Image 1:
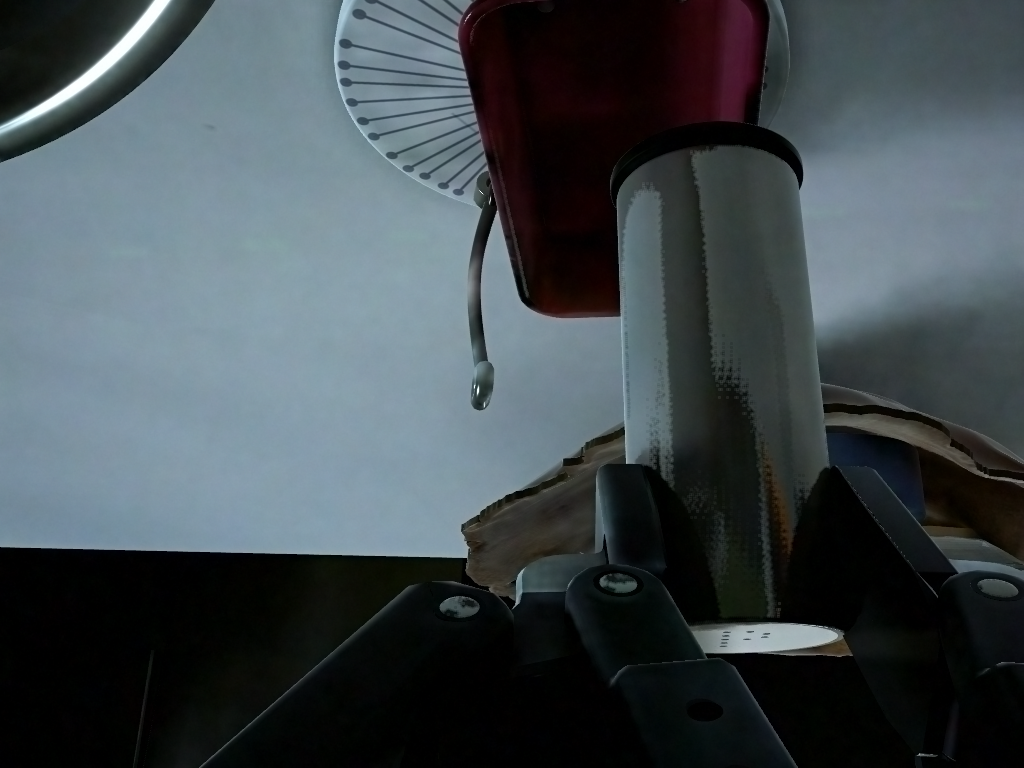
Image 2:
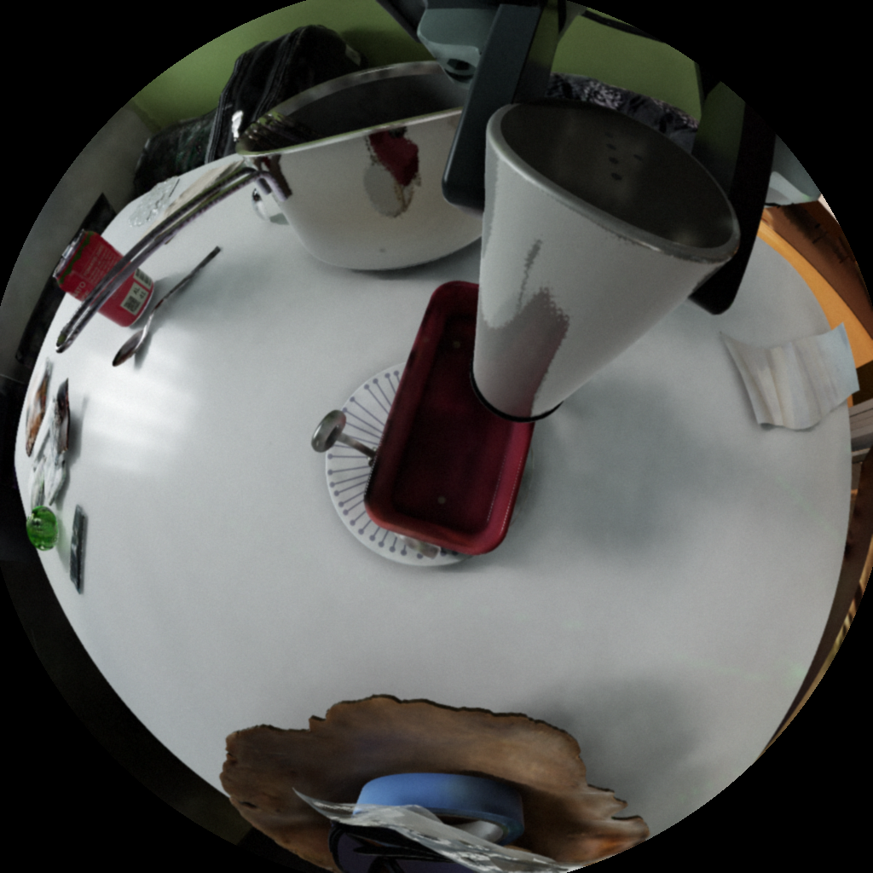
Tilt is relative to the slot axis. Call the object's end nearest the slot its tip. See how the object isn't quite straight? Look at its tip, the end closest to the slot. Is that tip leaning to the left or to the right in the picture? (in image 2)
Left
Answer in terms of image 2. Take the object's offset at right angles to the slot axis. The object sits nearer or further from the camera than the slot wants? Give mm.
Further, 11 mm.
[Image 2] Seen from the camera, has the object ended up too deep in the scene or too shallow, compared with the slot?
Too deep
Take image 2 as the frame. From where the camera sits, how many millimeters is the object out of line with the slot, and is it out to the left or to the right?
16 mm, to the right
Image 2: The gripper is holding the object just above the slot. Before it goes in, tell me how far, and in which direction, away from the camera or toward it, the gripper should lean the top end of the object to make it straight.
4 degrees, away from the camera
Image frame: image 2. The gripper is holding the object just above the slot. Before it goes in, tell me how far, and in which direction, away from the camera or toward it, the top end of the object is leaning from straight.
4 degrees, toward the camera
